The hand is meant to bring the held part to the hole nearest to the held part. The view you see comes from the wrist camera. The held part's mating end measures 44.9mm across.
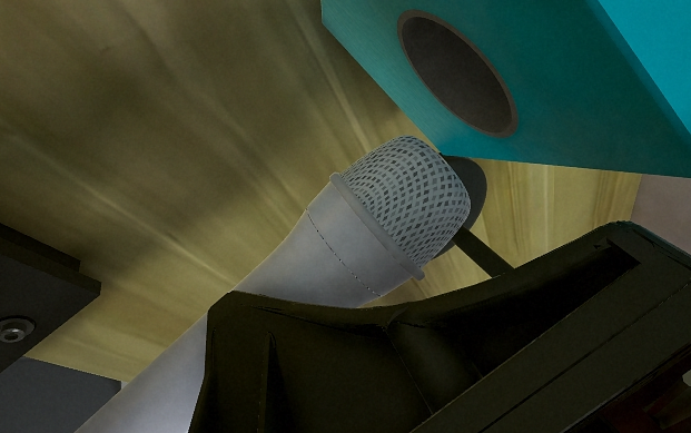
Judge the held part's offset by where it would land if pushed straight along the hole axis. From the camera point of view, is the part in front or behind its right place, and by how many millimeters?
Behind, 9 mm
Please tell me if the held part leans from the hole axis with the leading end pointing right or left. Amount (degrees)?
Right, 4°
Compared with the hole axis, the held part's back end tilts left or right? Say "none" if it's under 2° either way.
Left
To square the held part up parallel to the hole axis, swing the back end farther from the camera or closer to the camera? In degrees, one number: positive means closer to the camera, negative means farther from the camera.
-1
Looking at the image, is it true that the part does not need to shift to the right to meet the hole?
Yes
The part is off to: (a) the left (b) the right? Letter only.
b
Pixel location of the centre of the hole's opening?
(453, 80)
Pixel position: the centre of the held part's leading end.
(443, 167)
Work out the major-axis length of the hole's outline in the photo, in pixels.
148 px
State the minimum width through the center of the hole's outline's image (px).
59 px
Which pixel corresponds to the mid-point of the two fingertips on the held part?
(272, 304)
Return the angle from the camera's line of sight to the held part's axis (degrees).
78°
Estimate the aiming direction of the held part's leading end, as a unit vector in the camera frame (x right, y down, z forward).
[0.75, -0.65, -0.09]
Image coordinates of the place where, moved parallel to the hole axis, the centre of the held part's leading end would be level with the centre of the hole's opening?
(484, 125)
